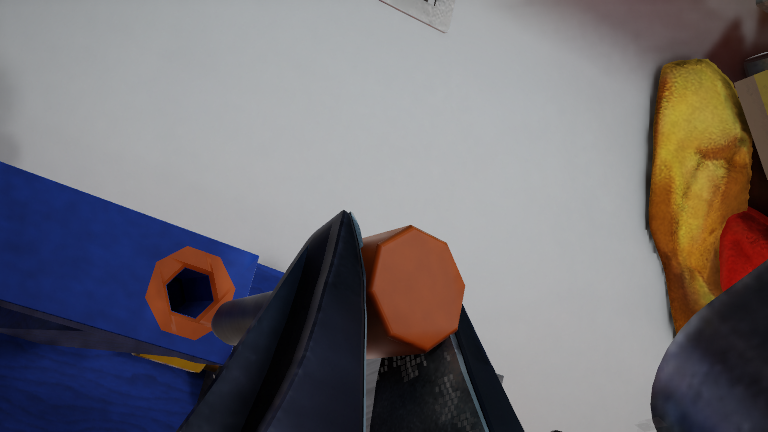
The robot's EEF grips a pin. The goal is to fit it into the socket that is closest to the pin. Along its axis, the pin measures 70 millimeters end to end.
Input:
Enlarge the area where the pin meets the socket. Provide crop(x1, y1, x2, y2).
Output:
crop(80, 230, 250, 400)
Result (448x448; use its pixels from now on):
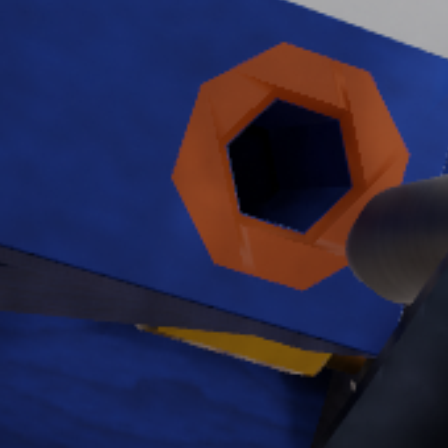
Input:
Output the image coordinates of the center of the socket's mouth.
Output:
(293, 166)
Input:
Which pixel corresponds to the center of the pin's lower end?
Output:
(378, 249)
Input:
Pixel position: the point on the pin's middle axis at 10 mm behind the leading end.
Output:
(435, 238)
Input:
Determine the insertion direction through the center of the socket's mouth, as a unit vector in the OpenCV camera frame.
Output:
[-0.53, 0.10, 0.84]
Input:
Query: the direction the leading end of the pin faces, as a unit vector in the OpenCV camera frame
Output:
[-0.61, 0.18, 0.77]
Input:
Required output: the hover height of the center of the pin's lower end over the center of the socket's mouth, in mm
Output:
26.1 mm
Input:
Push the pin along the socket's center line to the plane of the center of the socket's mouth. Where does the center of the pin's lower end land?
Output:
(273, 248)
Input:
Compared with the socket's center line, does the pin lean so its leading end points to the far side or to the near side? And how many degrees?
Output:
Near side, 6°
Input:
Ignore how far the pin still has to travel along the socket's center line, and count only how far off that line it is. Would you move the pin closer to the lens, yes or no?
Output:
No
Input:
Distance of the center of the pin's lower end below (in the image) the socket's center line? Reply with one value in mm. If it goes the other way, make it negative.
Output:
7.8
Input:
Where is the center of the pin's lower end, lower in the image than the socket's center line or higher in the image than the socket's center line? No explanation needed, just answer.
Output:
Lower
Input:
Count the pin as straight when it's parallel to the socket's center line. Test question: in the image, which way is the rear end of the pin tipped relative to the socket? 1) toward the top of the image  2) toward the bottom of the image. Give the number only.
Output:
1
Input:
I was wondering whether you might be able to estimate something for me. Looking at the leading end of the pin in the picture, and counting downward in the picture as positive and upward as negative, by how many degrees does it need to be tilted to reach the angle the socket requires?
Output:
-5°
